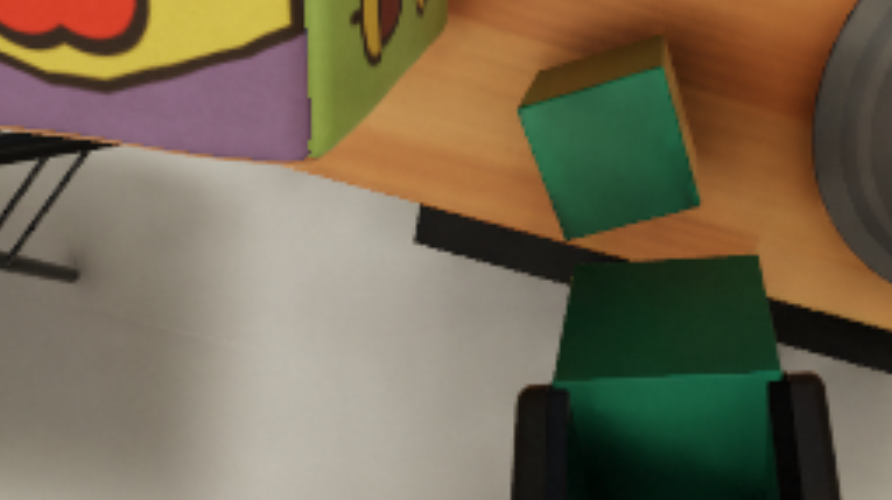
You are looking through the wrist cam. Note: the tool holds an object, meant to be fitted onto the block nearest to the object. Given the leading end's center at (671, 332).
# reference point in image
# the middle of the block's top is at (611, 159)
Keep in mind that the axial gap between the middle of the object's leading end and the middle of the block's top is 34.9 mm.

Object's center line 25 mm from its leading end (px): (672, 435)
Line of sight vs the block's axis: 20°
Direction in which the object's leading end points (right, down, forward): [0.04, -0.55, 0.83]
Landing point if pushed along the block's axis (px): (670, 241)
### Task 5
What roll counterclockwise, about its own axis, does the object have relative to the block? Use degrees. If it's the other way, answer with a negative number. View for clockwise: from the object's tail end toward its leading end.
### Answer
-12
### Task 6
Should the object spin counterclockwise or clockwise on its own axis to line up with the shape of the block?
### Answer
Counterclockwise
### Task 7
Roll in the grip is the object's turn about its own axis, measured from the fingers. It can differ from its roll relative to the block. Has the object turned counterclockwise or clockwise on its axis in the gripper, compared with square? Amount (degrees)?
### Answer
0°
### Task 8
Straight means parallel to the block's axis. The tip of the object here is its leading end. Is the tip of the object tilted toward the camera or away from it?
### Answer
toward
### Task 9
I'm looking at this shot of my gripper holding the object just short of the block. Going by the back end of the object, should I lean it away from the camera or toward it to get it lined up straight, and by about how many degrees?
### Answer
Toward the camera, 3°
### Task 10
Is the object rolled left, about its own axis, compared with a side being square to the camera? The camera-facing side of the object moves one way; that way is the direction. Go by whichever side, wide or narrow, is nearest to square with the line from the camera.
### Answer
Yes
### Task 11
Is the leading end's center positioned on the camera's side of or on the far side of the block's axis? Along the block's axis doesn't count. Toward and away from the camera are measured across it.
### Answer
Far side
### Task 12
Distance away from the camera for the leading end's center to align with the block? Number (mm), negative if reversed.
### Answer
-16.8
